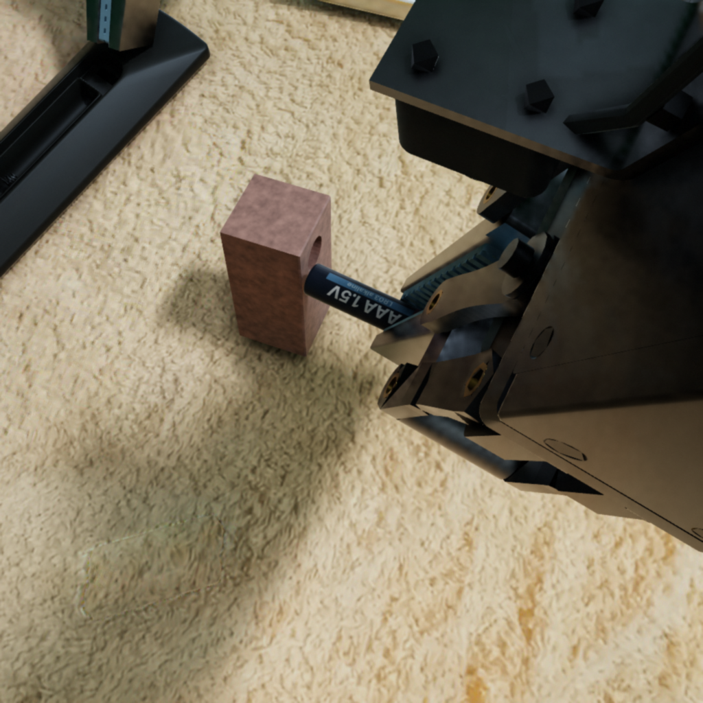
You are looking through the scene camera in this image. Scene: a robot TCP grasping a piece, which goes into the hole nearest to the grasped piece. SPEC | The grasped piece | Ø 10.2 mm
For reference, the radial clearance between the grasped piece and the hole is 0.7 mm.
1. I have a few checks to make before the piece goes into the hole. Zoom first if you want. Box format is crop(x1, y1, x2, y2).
crop(230, 160, 450, 380)
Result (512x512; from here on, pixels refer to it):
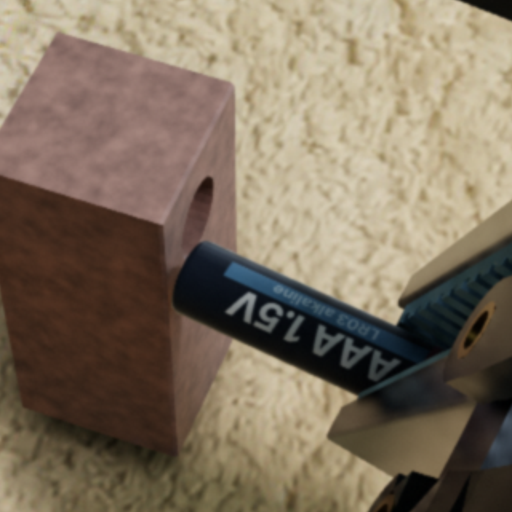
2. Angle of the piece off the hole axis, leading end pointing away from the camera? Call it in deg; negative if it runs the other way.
+2.6
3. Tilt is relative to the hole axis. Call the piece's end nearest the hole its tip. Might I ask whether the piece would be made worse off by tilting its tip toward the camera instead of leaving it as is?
No
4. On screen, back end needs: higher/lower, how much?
Higher, 6.9°
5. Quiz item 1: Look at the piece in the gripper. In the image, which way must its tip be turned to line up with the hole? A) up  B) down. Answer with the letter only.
B
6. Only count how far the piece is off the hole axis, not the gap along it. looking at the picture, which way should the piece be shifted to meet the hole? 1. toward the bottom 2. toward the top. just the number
2
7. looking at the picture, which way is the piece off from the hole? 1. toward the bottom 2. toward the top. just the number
1
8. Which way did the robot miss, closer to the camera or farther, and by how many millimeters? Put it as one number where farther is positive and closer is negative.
-7.7 mm
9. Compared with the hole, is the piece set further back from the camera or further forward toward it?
Further forward
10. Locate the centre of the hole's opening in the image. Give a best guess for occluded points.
x=197, y=217
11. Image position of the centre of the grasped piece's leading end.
x=187, y=274
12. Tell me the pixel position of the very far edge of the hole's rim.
x=207, y=221
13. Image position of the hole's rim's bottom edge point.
x=185, y=258
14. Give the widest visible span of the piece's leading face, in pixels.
78
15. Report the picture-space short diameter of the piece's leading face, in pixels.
22
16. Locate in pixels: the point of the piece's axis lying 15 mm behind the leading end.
x=289, y=320
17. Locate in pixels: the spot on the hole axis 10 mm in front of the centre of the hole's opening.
x=267, y=238
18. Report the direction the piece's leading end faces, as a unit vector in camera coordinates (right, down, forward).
[-0.88, -0.42, 0.20]
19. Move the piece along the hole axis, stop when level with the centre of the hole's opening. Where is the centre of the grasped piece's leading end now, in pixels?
x=167, y=268
